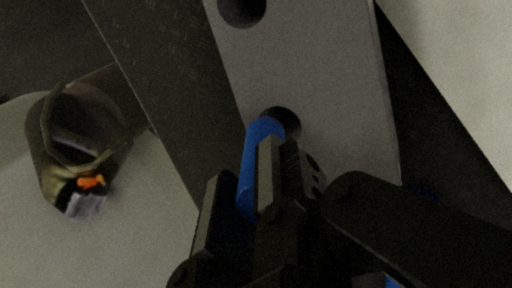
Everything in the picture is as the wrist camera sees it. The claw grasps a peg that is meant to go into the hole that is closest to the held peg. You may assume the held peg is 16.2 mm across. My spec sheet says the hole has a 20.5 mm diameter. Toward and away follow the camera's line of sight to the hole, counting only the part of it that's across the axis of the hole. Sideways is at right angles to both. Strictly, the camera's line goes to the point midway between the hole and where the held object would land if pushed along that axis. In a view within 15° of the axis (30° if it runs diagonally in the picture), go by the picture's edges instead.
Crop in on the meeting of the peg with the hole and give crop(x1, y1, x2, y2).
crop(230, 50, 340, 160)
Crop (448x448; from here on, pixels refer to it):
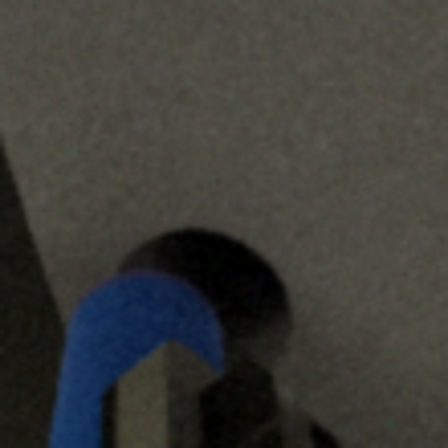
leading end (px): (144, 338)
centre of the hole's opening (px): (199, 316)
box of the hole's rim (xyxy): [109, 229, 291, 398]
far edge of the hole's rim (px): (159, 386)
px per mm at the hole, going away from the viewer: 8.1
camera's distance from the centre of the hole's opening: 17.8 cm
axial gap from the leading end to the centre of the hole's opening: 10.3 mm
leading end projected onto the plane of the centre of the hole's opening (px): (168, 297)

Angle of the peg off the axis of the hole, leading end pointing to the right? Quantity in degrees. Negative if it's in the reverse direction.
-12

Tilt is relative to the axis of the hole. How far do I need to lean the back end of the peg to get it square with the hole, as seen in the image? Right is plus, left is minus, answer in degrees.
-12°

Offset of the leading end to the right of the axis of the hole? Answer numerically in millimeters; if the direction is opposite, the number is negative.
-3.9

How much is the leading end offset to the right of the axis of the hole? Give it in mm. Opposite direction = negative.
-3.9
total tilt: 13 degrees
